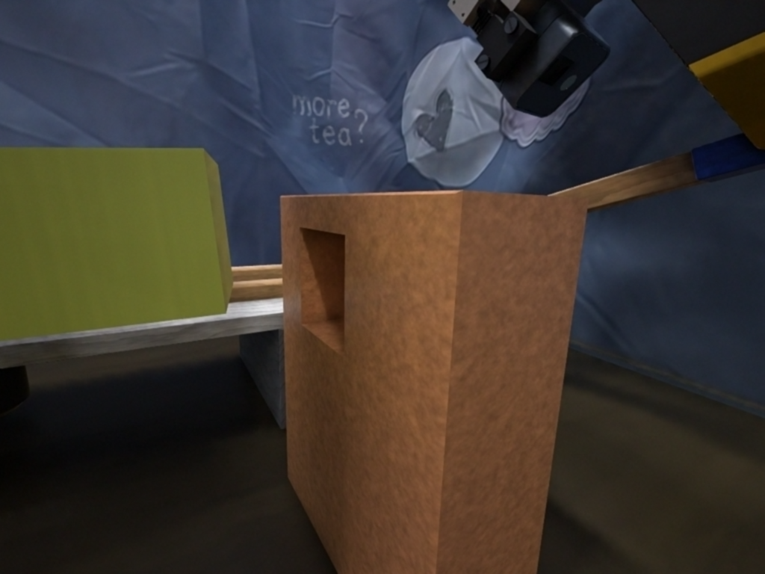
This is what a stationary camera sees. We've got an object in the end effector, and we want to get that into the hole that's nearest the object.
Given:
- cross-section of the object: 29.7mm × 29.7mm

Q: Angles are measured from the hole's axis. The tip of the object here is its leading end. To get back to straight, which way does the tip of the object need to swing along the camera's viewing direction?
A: Away from the camera
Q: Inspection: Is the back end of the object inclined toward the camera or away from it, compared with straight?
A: The back end is inclined 13.6° away from the camera.
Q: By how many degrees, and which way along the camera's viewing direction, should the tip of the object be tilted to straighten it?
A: 13.6° away from the camera
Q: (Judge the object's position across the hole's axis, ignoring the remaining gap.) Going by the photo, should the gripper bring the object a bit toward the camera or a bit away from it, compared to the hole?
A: A bit away from the camera, 11.0 mm.
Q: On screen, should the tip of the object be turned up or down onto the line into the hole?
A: down
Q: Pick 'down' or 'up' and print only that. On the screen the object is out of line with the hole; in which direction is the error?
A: up
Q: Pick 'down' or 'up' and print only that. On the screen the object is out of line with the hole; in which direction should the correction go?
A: down
